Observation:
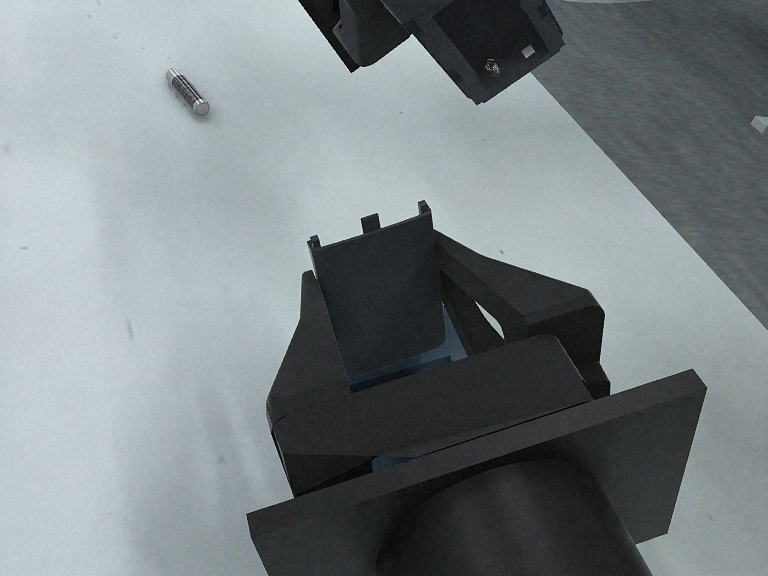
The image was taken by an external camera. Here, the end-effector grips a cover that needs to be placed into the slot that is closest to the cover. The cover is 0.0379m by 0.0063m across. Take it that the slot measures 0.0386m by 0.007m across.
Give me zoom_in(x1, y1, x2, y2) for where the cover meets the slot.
zoom_in(230, 120, 550, 440)
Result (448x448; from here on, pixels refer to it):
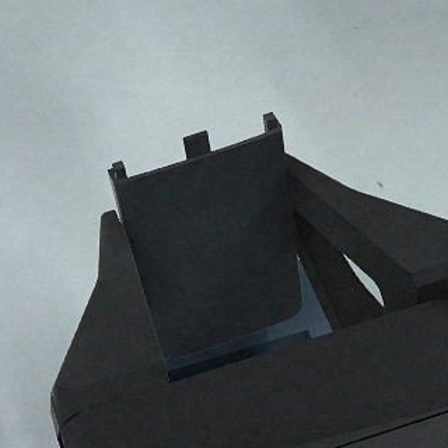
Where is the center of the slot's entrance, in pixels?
(241, 361)
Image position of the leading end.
(231, 334)
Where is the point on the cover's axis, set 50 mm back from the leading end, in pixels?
(201, 177)
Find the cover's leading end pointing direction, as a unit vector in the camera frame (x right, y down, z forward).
[0.14, 0.73, 0.67]
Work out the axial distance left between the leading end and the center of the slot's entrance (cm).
1.2 cm
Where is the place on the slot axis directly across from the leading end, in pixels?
(243, 337)
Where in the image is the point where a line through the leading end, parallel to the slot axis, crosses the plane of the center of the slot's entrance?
(230, 359)
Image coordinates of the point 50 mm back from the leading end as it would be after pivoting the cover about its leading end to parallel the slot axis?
(236, 205)
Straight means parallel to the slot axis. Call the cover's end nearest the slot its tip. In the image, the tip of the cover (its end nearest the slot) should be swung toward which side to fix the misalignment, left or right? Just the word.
left
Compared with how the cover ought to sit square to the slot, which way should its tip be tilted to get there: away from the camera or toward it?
Away from the camera
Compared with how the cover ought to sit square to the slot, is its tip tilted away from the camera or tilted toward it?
Toward it
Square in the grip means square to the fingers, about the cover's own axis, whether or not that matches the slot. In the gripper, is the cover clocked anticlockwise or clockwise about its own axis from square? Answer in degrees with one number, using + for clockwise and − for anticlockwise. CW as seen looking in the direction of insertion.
-2
